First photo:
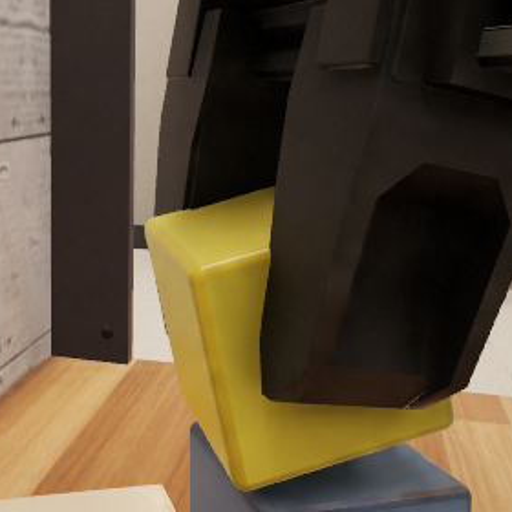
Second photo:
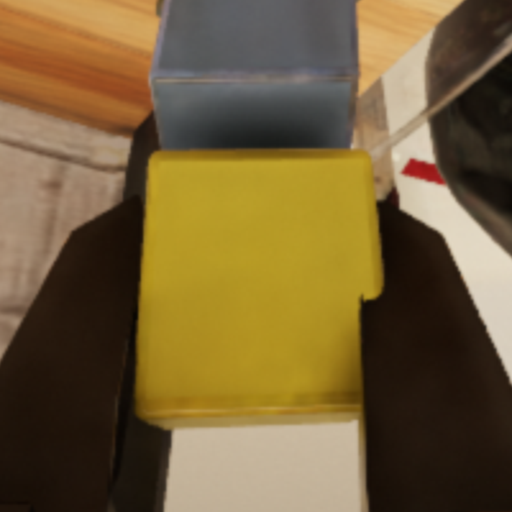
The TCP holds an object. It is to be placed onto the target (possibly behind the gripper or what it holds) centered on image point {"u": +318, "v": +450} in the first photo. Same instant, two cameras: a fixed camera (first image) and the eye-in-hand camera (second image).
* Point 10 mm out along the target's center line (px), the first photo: [321, 382]
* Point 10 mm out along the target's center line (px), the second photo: [255, 200]
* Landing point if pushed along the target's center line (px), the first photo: [304, 451]
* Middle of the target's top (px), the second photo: [255, 137]
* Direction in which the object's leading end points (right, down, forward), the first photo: [0.22, 0.96, 0.20]
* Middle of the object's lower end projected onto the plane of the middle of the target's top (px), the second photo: [254, 145]
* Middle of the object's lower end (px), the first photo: [306, 412]
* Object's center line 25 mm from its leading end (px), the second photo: [259, 381]
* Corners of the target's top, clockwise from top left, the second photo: [146, 78], [362, 75], [349, 188], [165, 190]
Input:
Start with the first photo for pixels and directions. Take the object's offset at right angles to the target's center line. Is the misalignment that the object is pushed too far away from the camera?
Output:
No
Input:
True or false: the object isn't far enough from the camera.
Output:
True
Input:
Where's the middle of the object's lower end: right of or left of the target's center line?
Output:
Left
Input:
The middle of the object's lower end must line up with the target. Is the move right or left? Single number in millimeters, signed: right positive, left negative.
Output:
+1.9
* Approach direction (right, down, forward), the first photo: [-0.01, 0.99, 0.12]
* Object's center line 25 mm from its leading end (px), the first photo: [274, 244]
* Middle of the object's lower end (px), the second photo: [254, 179]
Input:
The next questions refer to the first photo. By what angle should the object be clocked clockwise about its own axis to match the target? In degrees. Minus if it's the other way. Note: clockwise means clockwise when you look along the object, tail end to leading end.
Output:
-4.6
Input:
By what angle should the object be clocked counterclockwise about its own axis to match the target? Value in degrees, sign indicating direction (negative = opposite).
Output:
+4.6
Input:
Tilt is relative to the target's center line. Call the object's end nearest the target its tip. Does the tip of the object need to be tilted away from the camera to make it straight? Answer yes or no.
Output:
no
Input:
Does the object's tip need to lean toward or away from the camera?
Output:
It needs to lean toward the camera.
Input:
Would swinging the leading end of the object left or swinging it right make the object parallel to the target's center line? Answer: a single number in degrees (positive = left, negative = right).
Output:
+11.4
